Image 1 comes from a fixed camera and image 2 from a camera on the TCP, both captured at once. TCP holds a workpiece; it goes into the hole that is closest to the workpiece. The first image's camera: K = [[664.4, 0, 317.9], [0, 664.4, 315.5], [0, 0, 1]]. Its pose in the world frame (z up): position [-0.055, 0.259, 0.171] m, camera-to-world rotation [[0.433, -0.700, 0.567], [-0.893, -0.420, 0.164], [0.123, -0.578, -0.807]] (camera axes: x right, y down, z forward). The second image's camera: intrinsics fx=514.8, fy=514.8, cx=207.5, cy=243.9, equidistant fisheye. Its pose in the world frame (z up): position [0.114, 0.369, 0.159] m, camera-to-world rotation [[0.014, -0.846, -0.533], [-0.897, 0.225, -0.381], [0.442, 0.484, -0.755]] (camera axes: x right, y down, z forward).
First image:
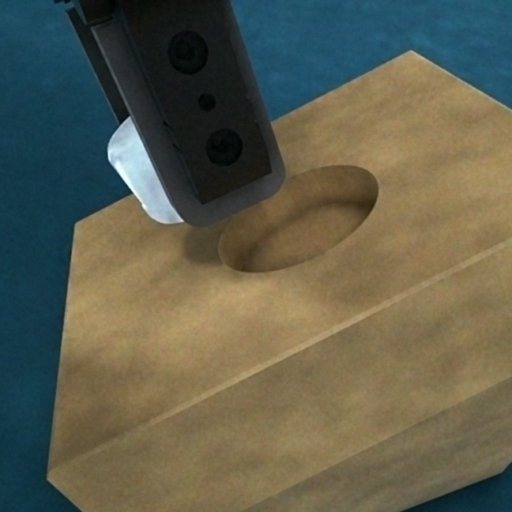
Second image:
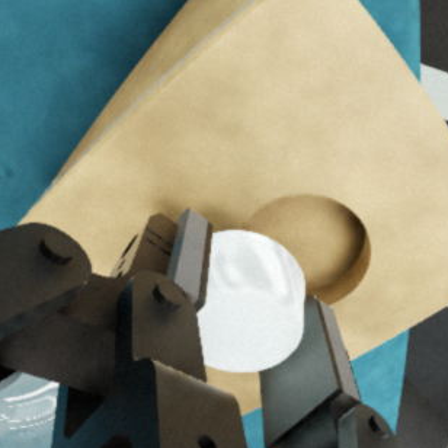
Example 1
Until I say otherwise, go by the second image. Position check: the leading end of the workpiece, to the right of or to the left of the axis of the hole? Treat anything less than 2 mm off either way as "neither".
left
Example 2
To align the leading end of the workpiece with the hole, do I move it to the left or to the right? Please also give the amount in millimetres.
15.9 mm right
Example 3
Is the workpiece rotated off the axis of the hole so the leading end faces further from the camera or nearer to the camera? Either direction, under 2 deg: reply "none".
nearer
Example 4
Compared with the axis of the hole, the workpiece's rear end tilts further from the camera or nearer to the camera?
further
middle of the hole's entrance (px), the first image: (296, 215)
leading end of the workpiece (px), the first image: (212, 175)
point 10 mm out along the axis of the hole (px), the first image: (276, 176)
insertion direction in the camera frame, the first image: [0.38, 0.71, 0.59]
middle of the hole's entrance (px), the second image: (302, 256)
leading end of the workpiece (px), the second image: (240, 282)
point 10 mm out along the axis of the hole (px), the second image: (303, 278)
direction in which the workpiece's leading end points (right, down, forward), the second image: [0.18, -0.57, 0.80]
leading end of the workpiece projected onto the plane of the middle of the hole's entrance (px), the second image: (243, 255)
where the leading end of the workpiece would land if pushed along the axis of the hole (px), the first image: (238, 221)
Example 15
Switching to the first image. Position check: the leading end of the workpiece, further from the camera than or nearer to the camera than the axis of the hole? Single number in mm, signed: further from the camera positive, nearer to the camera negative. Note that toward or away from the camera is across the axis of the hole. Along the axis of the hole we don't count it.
10.6
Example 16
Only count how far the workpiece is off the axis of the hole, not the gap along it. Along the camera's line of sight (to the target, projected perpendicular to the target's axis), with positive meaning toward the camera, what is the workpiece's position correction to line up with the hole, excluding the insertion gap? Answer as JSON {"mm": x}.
{"mm": 10.6}
